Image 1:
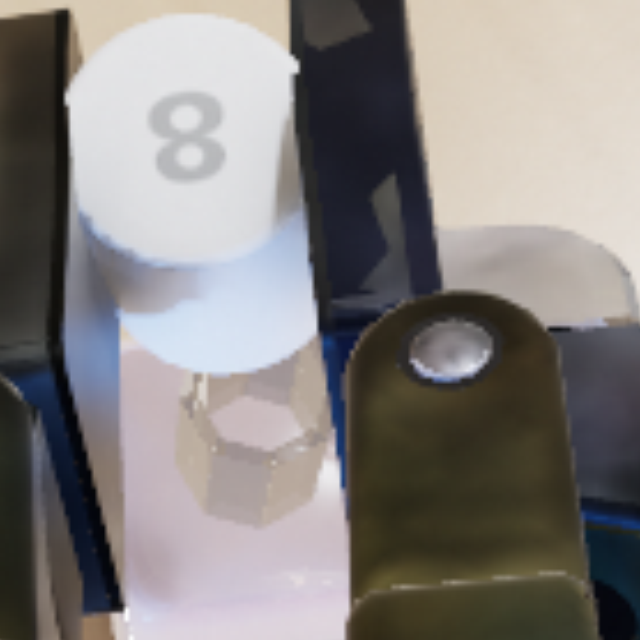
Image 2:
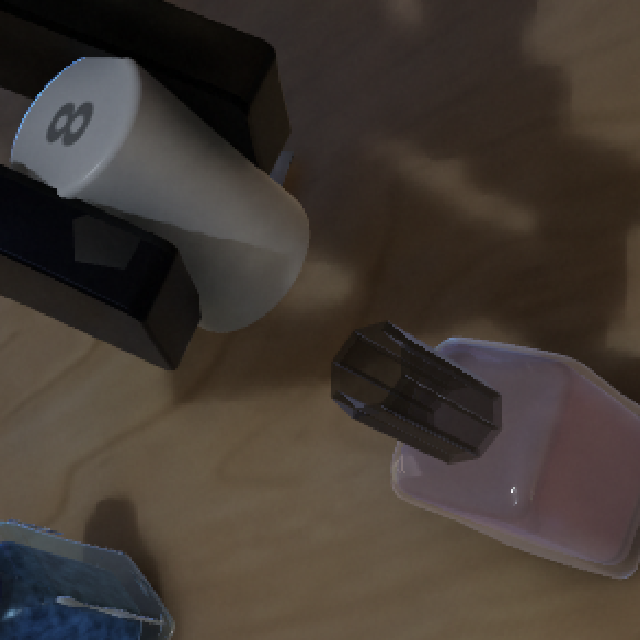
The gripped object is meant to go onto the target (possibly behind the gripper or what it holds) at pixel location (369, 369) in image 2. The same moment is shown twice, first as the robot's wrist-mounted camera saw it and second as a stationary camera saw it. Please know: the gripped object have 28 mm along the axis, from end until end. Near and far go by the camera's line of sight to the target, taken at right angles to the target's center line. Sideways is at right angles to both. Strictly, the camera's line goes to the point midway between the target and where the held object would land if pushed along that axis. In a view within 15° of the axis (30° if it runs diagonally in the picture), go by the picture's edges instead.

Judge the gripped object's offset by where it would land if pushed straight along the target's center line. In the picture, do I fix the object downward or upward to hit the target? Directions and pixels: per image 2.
Fix it downward in the picture.
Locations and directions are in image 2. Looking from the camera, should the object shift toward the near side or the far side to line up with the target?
Far side
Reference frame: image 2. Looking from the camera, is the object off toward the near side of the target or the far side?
Near side
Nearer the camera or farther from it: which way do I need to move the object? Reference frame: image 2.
Farther from it.
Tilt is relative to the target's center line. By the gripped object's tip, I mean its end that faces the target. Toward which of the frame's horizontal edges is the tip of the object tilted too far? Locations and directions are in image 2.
Toward the bottom edge
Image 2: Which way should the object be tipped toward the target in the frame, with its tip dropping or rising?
rising
